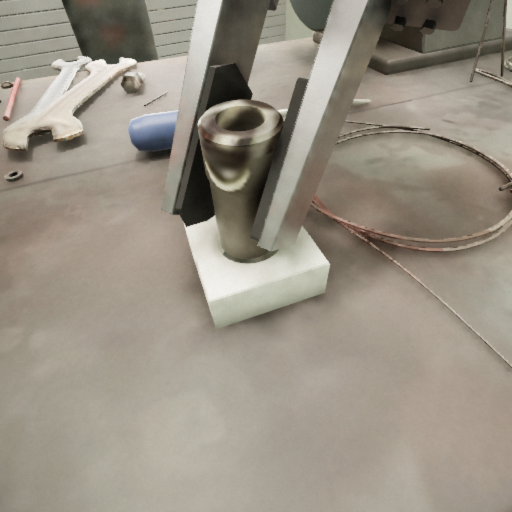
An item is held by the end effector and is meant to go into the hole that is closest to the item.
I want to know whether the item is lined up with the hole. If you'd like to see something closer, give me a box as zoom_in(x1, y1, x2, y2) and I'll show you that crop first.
zoom_in(140, 70, 380, 310)
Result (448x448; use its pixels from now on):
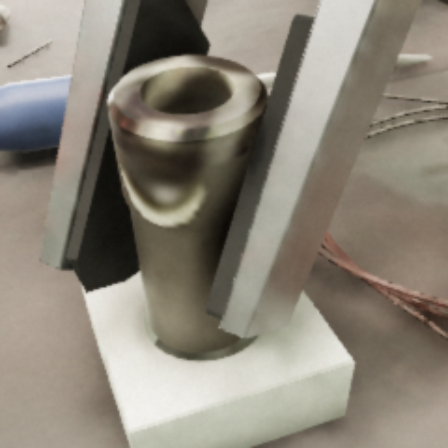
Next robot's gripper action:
Swing the item's tail end 4° away from the camera, pivoting on its bottom. Then guide it straight in.
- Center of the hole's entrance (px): [204, 316]
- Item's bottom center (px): [201, 311]
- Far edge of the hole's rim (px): [200, 277]
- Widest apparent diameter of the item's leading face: 106 px
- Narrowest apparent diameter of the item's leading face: 78 px
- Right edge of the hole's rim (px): [264, 311]
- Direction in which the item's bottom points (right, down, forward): [0.03, 0.63, 0.78]
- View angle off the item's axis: 43°
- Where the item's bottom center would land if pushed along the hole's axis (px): [201, 316]
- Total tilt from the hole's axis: 4°
